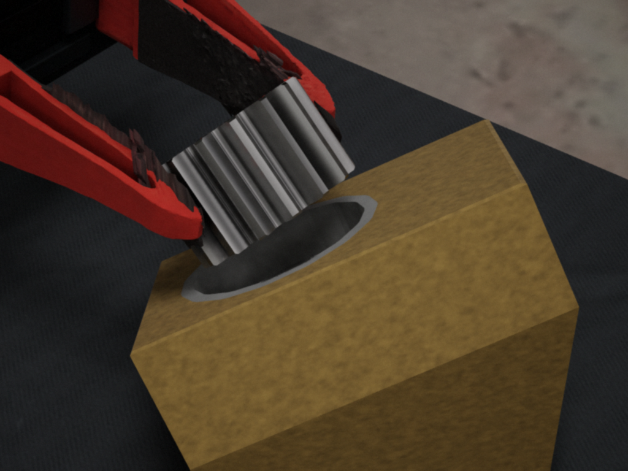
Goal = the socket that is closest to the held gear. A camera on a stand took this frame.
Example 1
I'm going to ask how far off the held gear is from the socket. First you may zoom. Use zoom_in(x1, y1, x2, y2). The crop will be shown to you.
zoom_in(70, 80, 380, 390)
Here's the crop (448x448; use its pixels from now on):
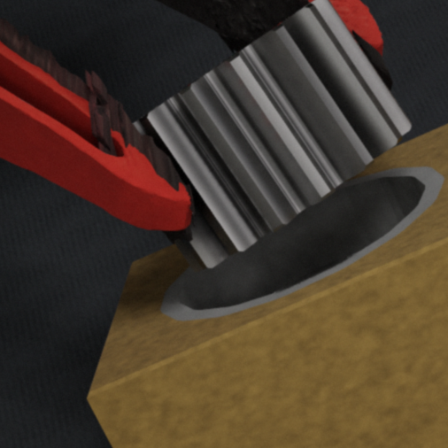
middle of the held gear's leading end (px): (304, 199)
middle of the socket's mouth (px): (301, 240)
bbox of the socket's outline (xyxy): [179, 176, 424, 309]
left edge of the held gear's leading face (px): (195, 272)
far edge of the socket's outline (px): (287, 210)
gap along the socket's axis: 0.007 m
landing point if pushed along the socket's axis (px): (321, 234)
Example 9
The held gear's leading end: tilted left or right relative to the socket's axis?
right
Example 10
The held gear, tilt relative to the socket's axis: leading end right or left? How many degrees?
right, 8°
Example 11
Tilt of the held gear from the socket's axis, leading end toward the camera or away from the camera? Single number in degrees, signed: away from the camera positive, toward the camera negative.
-9
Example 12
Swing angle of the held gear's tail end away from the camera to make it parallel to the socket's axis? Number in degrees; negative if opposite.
-9
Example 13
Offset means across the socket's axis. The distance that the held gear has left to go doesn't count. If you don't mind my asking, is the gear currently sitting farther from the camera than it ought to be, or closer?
closer
